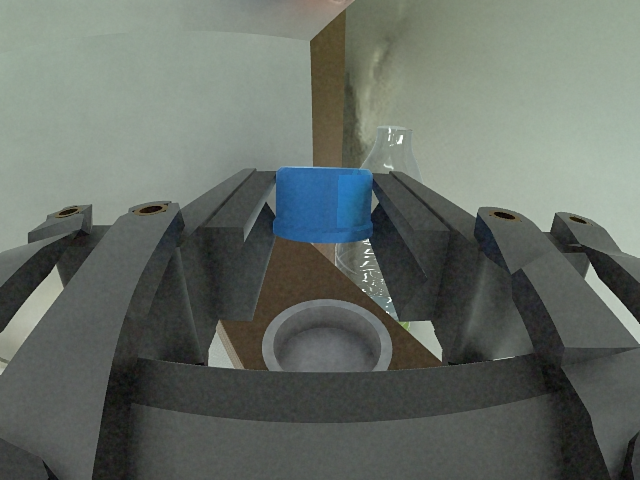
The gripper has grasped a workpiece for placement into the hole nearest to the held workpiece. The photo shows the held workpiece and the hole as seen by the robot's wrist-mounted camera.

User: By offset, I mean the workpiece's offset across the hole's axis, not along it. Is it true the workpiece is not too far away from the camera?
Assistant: No

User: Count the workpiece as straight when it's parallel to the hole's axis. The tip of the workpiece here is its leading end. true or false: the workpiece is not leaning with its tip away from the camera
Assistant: true

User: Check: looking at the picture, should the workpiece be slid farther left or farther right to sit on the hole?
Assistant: Farther right

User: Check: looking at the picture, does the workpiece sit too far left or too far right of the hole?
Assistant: Too far left

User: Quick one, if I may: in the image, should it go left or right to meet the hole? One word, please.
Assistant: right
